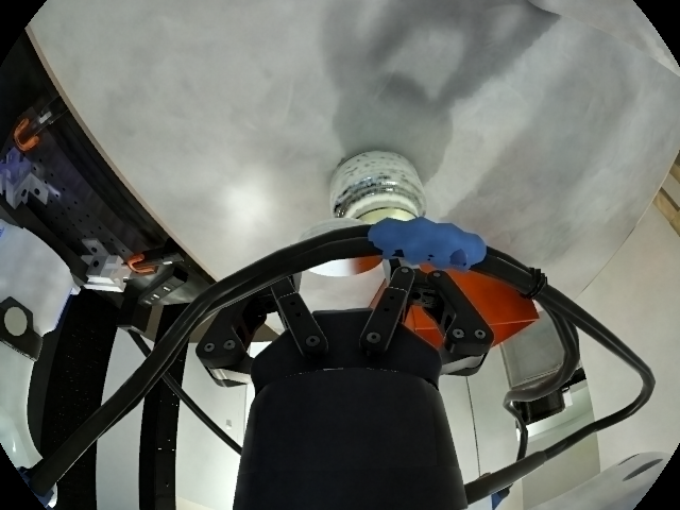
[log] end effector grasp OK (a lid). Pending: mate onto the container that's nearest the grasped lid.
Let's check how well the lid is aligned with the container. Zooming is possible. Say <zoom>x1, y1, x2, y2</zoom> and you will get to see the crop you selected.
<zoom>240, 110, 500, 370</zoom>
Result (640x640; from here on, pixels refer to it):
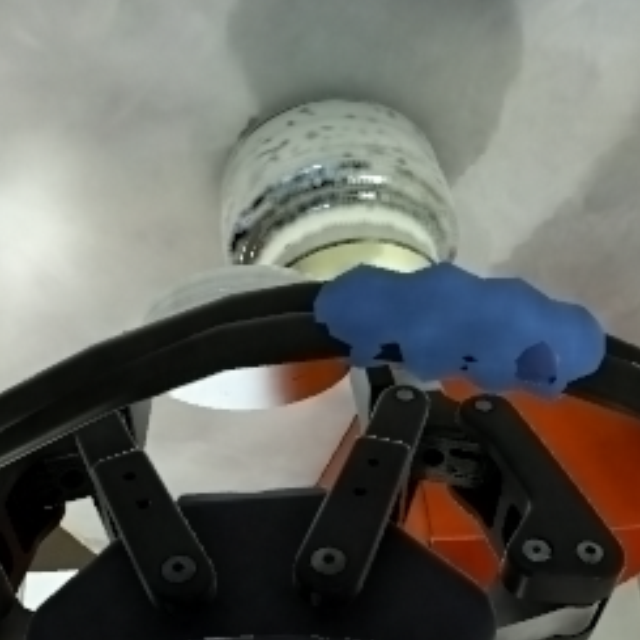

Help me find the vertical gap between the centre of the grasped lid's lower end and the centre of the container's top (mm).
4.8

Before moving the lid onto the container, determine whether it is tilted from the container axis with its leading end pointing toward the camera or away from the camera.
Toward

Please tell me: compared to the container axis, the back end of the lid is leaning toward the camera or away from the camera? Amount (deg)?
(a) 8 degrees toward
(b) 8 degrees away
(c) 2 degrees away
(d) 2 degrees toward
b

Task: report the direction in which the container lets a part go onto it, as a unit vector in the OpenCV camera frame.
[-0.04, -0.80, 0.60]

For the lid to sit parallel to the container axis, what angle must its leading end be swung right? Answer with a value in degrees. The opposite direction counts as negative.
-1

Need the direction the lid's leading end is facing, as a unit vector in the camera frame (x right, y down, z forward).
[-0.04, -0.87, 0.49]

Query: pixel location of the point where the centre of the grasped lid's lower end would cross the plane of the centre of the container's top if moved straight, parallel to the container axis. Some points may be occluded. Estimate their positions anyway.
(246, 315)

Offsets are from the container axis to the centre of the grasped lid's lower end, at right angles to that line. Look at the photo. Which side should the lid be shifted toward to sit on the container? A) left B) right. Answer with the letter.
B

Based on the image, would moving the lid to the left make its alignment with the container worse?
Yes

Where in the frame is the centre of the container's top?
(354, 309)
